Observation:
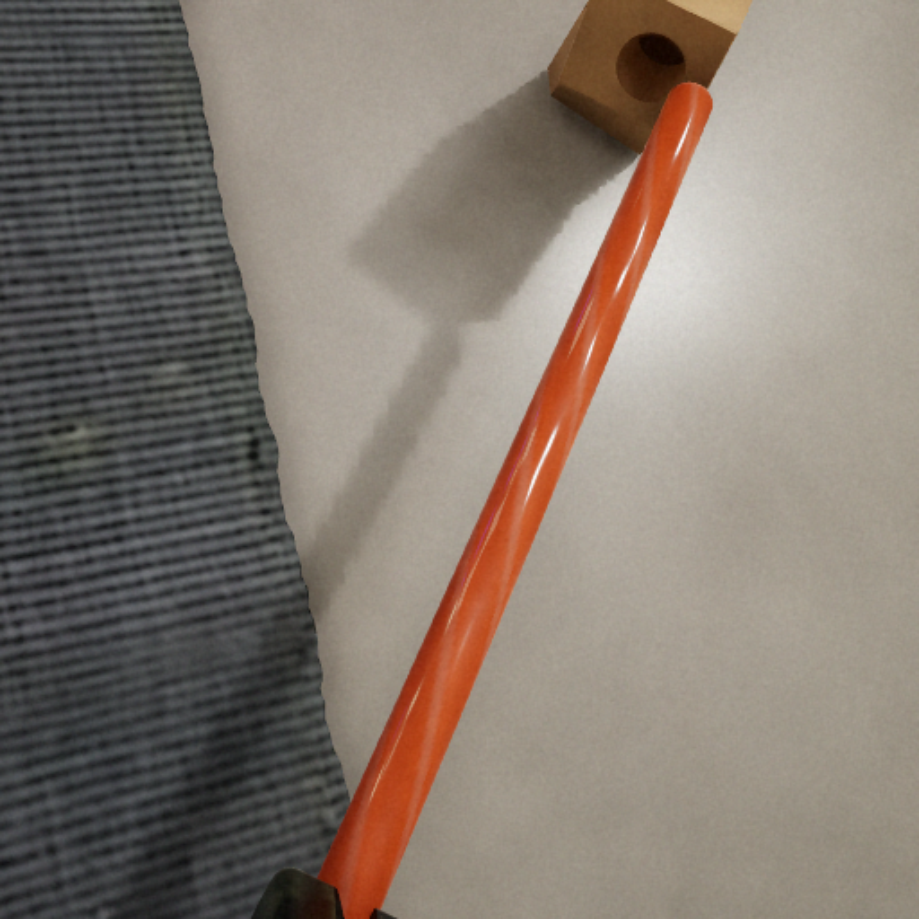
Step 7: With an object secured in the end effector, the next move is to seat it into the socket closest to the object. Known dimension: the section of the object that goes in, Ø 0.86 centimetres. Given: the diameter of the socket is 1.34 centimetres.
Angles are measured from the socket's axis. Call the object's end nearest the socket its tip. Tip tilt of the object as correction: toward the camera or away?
As correction, the tip should be tilted 13° away from the camera.
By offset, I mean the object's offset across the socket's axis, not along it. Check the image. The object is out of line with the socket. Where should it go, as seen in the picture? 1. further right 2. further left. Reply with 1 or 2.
2
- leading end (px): (690, 100)
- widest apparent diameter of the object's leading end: 46 px
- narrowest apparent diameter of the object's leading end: 38 px
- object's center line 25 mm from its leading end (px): (650, 194)
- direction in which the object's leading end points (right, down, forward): [0.39, -0.82, 0.41]
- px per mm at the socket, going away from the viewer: 5.2
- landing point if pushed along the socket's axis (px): (696, 87)
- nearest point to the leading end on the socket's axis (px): (643, 81)
